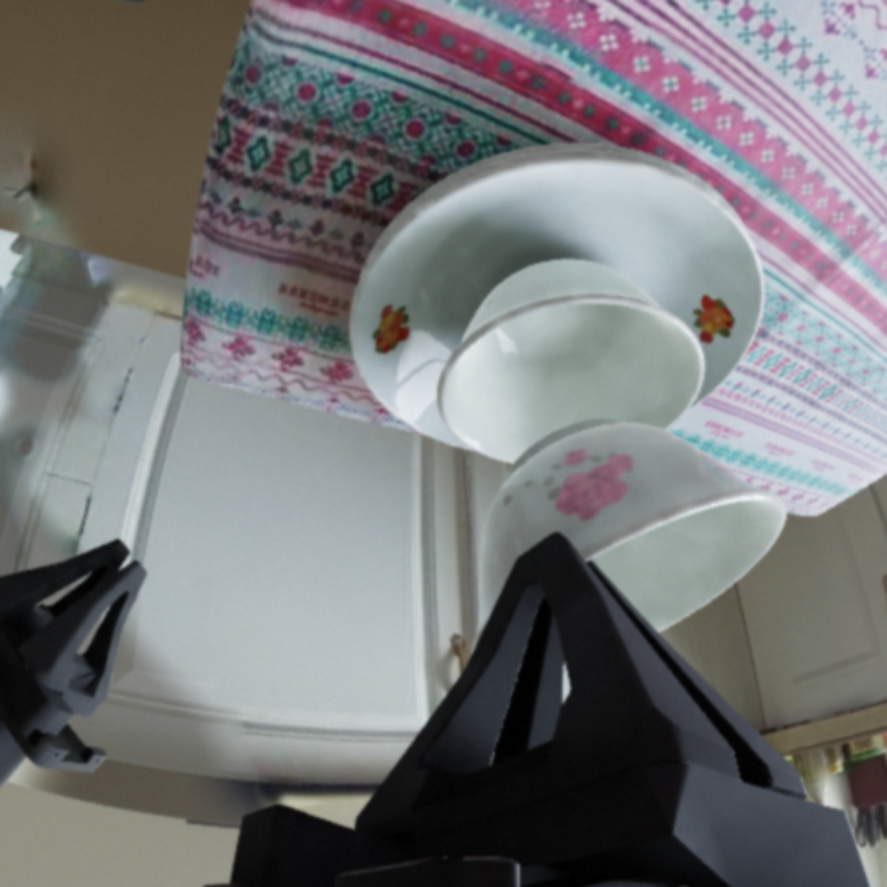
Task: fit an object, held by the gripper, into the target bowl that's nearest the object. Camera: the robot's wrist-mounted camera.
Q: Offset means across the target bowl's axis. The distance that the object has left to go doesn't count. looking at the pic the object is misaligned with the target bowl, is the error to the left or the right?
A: to the left
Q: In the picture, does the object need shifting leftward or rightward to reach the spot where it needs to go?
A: It needs shifting rightward.
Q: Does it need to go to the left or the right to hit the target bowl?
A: right
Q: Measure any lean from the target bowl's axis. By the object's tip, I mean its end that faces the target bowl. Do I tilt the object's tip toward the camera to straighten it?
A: Yes.
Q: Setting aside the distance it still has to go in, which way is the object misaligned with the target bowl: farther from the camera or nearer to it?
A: Nearer
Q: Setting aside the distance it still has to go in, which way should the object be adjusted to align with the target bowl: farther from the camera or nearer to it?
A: Farther
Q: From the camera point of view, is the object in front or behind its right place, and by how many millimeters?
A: In front, 5 mm
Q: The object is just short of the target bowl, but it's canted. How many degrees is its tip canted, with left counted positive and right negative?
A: +16°
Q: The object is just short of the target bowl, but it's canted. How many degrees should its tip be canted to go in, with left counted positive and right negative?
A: -16°
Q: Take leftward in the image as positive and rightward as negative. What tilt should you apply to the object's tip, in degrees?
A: -16°
